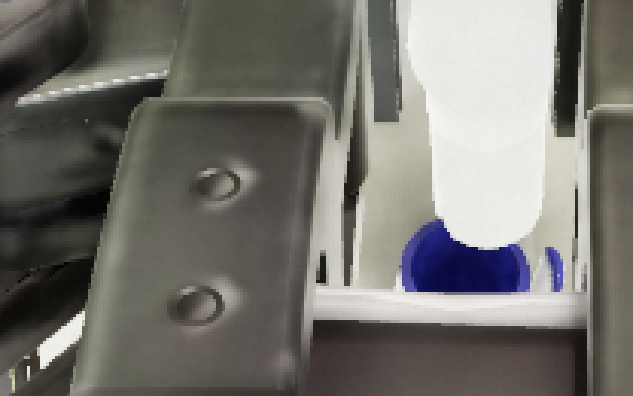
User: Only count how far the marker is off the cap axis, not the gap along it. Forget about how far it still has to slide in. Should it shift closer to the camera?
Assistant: No

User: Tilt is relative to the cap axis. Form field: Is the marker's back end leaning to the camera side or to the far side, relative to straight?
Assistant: The back end leans 2.6° to the camera side.

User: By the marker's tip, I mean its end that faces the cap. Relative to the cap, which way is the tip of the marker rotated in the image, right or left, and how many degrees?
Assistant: Right, 7.5 degrees

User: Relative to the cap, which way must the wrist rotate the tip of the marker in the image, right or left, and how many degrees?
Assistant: Left, 7.5 degrees
